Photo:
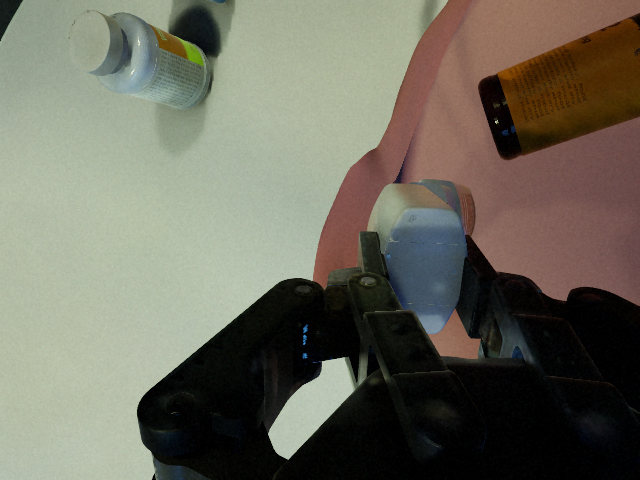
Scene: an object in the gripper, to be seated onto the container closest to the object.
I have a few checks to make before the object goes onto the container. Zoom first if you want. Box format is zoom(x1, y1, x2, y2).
zoom(300, 130, 490, 320)
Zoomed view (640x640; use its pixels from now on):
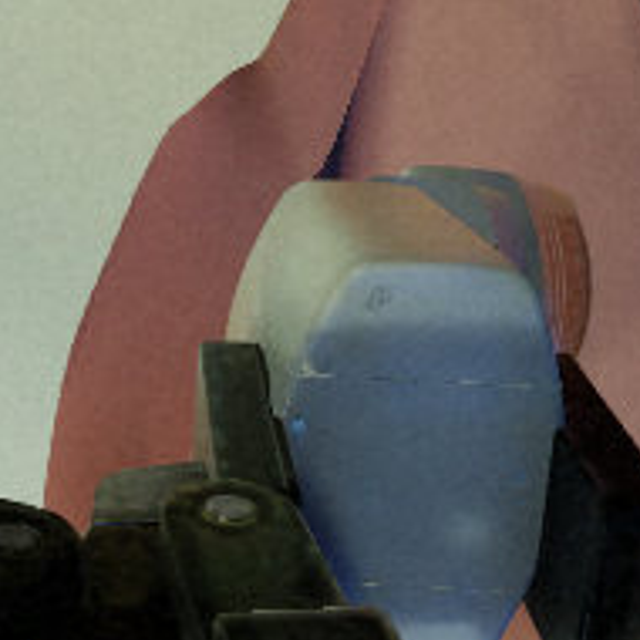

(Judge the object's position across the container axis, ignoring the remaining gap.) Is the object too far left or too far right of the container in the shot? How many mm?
Left, 5.3 mm

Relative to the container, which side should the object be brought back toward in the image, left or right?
Right

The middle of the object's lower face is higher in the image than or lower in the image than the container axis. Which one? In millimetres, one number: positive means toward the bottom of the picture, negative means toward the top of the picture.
+3.2

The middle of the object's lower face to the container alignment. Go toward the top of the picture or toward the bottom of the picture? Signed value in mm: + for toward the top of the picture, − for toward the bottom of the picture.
+3.2

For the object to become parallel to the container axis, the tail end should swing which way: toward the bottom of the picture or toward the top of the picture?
up

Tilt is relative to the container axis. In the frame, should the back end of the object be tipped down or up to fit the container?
up

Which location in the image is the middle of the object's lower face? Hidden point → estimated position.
[338, 356]

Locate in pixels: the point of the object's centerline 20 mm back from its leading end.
[367, 407]

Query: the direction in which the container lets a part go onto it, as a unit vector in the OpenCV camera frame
[0.42, -0.08, 0.91]

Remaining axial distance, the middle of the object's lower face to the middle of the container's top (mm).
Hard to tell when looking along the axis: about 0 to 17 mm. A look from the side would settle it.

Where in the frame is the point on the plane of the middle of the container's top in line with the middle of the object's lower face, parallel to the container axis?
[362, 349]
